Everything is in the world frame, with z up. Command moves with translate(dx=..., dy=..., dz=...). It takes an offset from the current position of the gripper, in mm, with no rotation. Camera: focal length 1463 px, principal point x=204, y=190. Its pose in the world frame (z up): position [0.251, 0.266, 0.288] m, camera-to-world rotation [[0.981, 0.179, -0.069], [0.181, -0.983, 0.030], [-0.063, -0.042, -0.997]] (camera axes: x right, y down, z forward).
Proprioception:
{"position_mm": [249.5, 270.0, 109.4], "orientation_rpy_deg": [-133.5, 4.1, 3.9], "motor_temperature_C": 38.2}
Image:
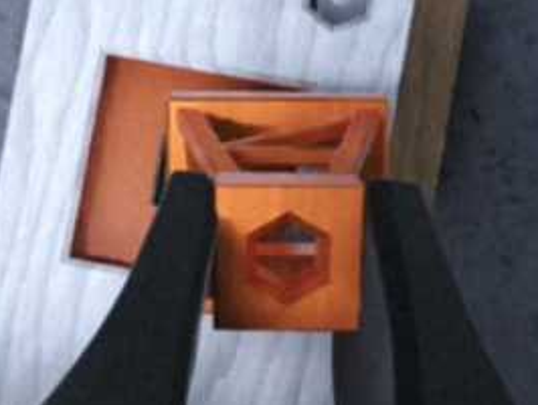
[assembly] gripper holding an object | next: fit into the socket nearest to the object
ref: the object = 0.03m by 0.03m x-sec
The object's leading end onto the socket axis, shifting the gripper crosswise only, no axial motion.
translate(dx=-13.1, dy=1.6, dz=0.0)
